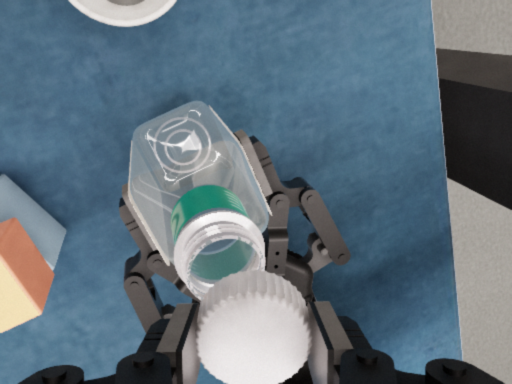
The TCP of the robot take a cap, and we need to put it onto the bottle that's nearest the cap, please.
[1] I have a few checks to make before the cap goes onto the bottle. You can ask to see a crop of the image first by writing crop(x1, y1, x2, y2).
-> crop(130, 170, 340, 380)
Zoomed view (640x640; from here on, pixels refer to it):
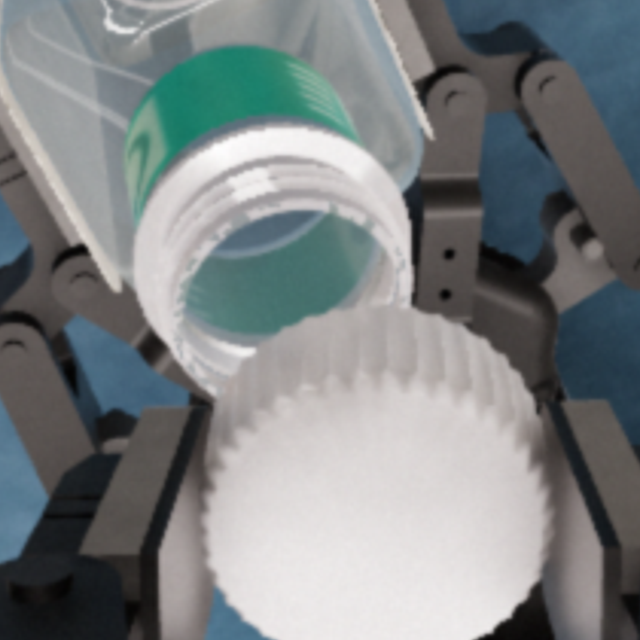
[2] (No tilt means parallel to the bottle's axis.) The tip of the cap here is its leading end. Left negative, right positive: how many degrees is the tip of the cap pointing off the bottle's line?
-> 12°
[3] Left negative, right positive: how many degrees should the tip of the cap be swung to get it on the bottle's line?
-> -12°
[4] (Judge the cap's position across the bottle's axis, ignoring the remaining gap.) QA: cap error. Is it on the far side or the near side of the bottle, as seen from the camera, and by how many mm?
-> Far side, 4.6 mm
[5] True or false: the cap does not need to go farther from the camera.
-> True
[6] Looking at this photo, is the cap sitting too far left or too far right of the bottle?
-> It's sitting too far right.
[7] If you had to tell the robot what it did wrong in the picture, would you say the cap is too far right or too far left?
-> I'd say it's too far right.
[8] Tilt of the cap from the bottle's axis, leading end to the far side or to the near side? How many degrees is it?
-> Far side, 4°
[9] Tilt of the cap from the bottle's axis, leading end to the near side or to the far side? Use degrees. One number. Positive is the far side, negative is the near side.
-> 4
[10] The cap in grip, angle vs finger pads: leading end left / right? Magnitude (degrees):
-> 0°
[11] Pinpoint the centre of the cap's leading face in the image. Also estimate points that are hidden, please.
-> (374, 449)
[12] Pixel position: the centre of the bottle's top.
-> (294, 310)
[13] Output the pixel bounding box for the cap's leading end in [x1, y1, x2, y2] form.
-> [207, 301, 543, 585]
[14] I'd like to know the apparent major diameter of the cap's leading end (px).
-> 338 px
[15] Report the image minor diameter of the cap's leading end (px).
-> 283 px
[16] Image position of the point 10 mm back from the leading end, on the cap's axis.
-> (375, 508)
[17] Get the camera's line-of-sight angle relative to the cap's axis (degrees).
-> 36°
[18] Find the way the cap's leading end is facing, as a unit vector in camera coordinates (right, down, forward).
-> [-0.01, -0.35, 0.94]
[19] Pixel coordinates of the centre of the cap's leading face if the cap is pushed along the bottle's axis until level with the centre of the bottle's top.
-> (328, 330)
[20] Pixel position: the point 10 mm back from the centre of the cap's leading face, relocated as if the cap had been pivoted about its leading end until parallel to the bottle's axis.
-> (397, 506)
